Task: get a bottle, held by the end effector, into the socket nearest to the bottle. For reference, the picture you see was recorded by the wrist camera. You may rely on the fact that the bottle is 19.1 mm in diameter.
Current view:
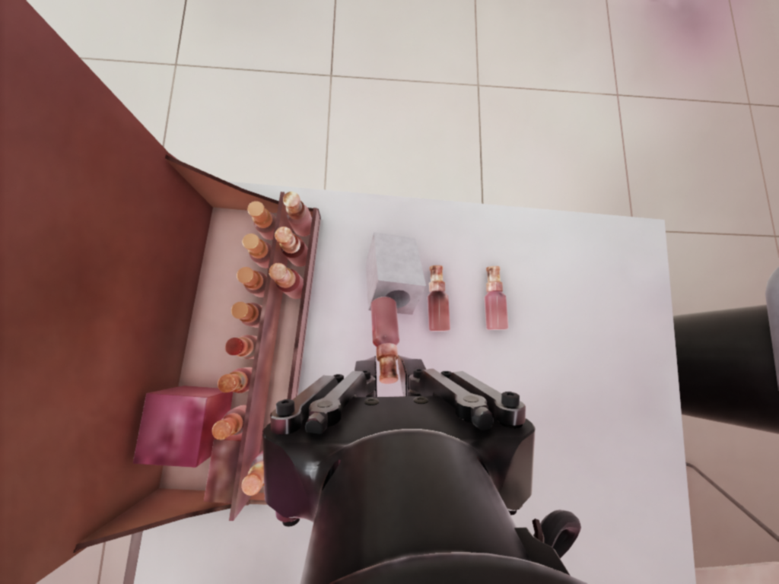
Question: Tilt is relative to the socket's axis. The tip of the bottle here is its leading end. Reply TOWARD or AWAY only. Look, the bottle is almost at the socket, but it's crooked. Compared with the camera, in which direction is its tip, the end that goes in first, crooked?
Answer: TOWARD

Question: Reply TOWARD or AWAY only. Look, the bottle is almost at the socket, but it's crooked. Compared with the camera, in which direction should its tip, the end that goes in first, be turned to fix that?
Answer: AWAY

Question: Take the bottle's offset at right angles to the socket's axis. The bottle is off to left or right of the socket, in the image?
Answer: Left

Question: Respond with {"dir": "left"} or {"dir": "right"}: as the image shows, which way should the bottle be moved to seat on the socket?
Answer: {"dir": "right"}

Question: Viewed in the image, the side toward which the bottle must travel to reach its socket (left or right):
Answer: Right

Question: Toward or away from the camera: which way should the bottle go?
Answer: Away from the camera

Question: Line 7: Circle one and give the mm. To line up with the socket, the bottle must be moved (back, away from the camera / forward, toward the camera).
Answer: Back, away from the camera, 3.0 mm

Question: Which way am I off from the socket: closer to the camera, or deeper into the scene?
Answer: Closer to the camera.

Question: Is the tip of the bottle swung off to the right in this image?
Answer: Yes.

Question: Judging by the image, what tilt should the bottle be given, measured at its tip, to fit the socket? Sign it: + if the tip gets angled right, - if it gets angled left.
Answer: -1.5°
